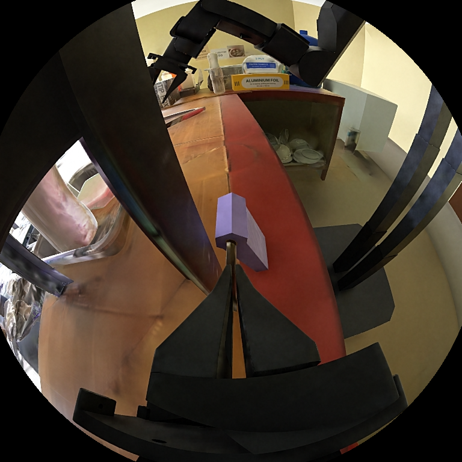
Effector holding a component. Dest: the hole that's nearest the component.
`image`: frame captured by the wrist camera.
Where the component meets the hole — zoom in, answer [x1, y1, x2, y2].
[190, 210, 290, 310]
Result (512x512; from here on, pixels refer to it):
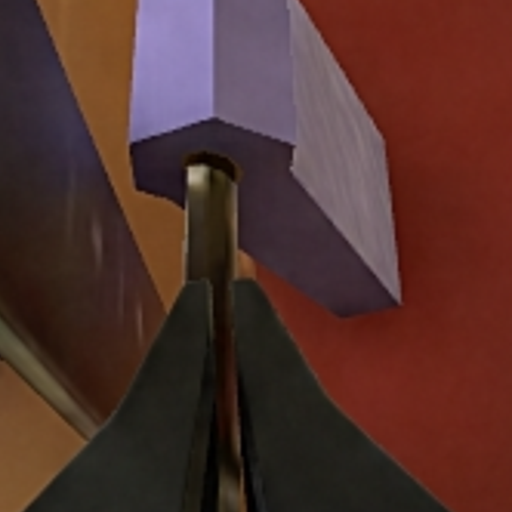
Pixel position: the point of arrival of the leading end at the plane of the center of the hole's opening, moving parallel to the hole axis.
x=211, y=161
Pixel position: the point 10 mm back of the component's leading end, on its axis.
x=211, y=236
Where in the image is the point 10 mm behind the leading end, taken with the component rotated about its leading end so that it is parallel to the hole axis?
x=210, y=237
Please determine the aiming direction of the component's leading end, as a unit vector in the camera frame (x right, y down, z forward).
[0.00, -0.80, 0.60]
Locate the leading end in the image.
x=211, y=177
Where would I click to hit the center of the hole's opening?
x=211, y=168
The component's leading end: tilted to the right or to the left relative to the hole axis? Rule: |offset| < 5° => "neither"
neither
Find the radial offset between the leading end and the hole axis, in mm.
2.1
